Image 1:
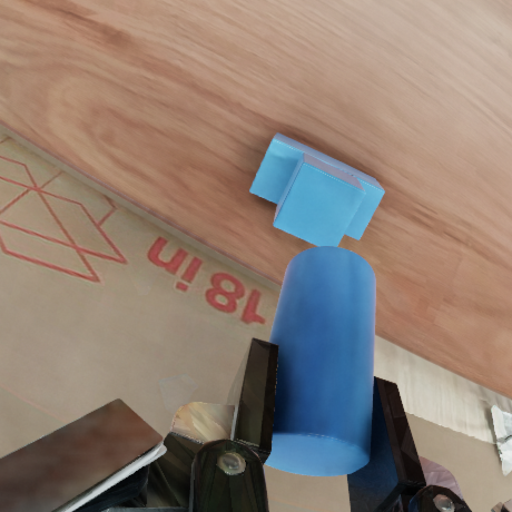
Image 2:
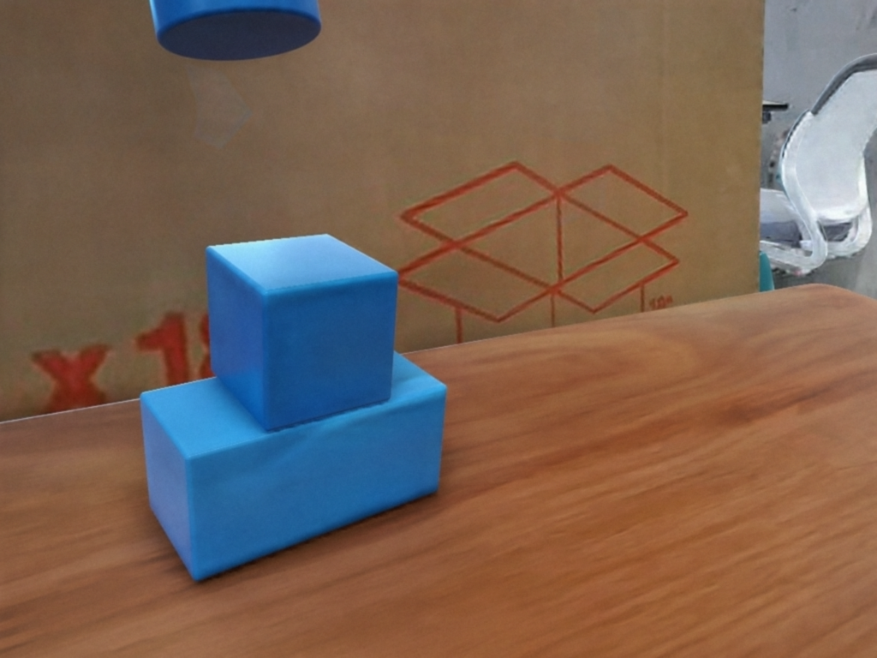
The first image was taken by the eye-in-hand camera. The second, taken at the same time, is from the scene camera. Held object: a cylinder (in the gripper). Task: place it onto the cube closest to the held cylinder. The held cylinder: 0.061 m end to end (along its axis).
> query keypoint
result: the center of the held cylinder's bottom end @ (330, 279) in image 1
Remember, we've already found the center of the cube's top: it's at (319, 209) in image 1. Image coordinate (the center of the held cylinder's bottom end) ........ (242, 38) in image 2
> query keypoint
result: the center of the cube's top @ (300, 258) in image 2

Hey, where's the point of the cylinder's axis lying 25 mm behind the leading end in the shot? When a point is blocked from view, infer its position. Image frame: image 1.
(322, 340)
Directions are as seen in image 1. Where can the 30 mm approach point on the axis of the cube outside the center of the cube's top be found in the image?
(322, 234)
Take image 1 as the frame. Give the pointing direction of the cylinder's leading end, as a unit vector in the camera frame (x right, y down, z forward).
[0.12, -0.64, 0.76]
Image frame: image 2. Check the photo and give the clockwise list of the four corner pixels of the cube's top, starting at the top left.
(202, 245), (328, 232), (401, 272), (263, 292)
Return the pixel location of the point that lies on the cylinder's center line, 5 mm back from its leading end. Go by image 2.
(237, 10)
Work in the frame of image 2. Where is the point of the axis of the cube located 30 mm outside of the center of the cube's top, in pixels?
(301, 104)
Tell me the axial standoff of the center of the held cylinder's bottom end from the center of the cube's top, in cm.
4.06
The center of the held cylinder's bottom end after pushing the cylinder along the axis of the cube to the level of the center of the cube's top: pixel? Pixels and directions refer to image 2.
(246, 249)
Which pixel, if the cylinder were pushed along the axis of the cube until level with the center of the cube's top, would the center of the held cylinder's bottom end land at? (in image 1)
(324, 237)
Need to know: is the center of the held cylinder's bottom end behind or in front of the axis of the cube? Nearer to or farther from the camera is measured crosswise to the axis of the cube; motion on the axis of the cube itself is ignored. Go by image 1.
behind
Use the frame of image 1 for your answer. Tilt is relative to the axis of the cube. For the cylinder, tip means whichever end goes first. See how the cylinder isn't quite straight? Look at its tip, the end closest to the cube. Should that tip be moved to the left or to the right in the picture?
Left
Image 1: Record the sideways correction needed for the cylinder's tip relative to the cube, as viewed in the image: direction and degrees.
Left, 11°
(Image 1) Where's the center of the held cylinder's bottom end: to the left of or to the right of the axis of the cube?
right
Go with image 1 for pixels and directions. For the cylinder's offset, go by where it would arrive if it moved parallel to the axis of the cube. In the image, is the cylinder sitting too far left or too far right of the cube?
Right
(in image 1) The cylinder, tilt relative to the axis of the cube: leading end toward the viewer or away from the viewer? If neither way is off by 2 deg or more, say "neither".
toward
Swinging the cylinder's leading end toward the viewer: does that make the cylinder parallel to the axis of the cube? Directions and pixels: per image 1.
no
